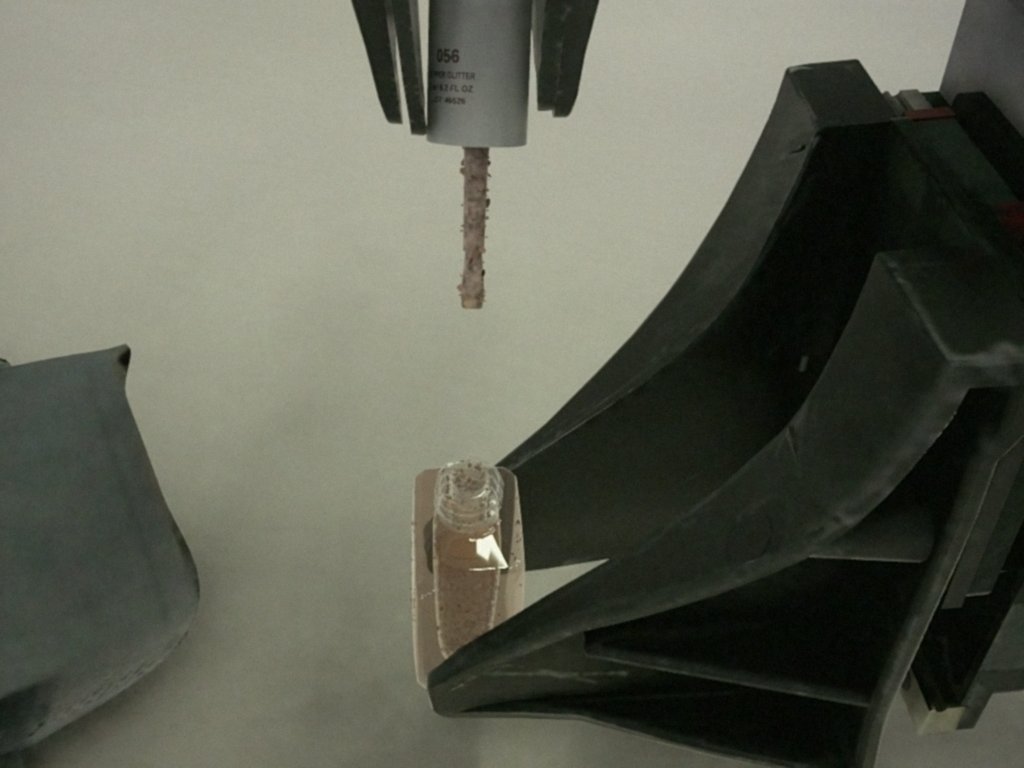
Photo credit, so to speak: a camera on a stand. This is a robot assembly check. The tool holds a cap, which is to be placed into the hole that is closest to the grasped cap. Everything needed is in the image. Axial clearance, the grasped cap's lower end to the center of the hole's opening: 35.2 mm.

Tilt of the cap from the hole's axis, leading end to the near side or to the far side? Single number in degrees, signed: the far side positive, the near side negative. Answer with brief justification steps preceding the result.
If it were straight, the cap would be seen about 52° from end-on
It's seen about 77° from end-on
Its top leans 77 - 52 = 25° to the far side, so its leading end points to the near side
Final answer: -25

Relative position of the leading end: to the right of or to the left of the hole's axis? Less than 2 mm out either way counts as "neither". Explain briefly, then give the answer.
Leading end at (471, 310), hole at (469, 476)
Gap along the axis ≈ 35.2 mm
Pushed straight in, it lands at (468, 468)
Its miss has a component of 0.4 px left
Scale that way ≈ 5.76 px/mm
Offset = 0.4 / 5.76 = 0.1 mm
Final answer: neither

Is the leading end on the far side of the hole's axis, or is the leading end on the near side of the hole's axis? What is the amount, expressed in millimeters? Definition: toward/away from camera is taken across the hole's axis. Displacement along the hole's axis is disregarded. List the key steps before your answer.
Leading end at (471, 310), hole at (469, 476)
Gap along the axis ≈ 35.2 mm
Pushed straight in, it lands at (468, 468)
Its miss has a component of 7.6 px to the far side
Scale that way ≈ 4.23 px/mm
Offset = 7.6 / 4.23 = 1.8 mm
Final answer: Far side, 1.8 mm

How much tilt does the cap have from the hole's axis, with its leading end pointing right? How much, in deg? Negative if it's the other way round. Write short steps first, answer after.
Leading end at (471, 310)
30 mm back along its center line: (477, 108)
If it were straight, that would be at (473, 134)
The difference has a component of 3.0 px right
At about 7.19 px/mm, that's 3.0 / 7.19 = 0.4 mm
Its top leans asin(0.4 / 30) = 1° that way, so its leading end points left
Final answer: -1
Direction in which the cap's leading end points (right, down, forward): [-0.04, 0.96, 0.29]
